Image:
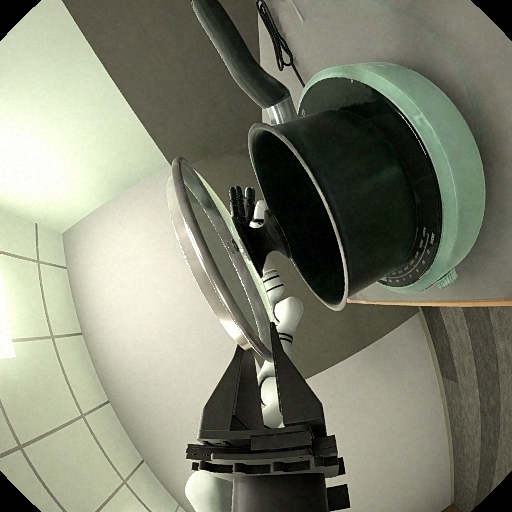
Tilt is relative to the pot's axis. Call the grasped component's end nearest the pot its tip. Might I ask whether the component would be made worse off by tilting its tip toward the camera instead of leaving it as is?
Yes
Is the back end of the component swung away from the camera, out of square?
Yes
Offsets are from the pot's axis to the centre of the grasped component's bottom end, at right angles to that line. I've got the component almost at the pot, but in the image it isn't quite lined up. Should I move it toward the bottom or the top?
top
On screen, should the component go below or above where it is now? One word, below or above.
above
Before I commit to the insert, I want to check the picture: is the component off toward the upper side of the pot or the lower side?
It's off toward the lower side in the picture.
